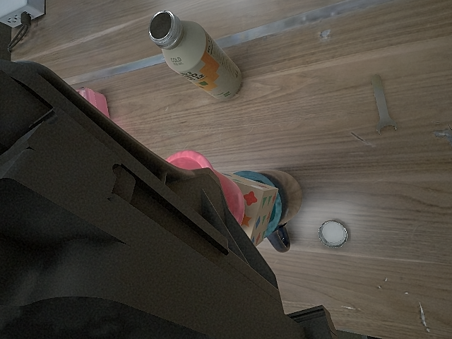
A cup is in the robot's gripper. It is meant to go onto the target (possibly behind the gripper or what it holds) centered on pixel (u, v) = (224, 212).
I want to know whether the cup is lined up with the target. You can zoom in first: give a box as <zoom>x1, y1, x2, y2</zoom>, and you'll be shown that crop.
<zoom>110, 120, 300, 310</zoom>
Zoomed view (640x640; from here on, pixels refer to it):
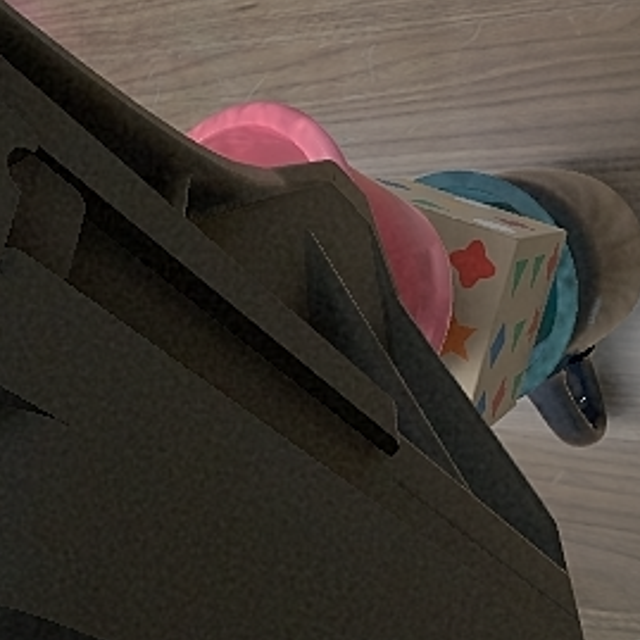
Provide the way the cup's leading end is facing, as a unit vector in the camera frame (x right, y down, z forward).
[0.61, 0.27, 0.74]
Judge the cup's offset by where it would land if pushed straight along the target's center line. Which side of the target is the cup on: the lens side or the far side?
the lens side
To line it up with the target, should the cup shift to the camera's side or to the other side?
the other side
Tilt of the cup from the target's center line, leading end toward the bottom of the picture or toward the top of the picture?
Down
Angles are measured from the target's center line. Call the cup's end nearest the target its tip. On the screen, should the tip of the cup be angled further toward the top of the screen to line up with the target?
Yes
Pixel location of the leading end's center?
[362, 303]
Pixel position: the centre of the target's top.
[384, 310]
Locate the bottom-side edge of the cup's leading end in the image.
[371, 418]
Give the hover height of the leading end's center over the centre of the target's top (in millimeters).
15
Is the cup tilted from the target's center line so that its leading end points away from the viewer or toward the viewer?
Toward
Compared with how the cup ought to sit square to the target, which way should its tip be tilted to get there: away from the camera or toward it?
Away from the camera
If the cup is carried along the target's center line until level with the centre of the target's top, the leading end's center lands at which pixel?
[387, 297]
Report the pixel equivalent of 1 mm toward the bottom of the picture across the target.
4.0
